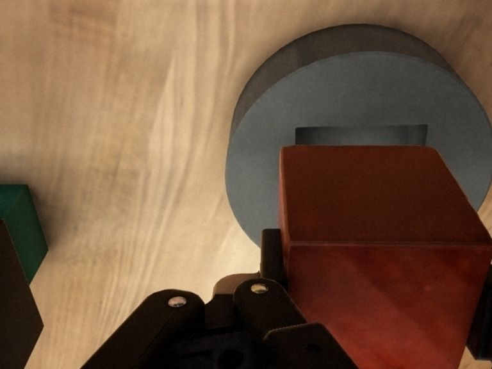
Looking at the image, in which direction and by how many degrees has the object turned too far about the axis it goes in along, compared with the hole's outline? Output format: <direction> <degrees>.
clockwise 2
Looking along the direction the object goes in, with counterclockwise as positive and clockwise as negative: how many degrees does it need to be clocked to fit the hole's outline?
2°
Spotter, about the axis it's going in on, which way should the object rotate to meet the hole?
Counterclockwise
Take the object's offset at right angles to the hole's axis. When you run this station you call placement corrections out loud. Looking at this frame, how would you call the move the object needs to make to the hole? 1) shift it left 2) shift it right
2
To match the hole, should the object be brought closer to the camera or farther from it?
Farther
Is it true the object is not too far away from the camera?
Yes
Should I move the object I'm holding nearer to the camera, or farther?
I should move it farther.
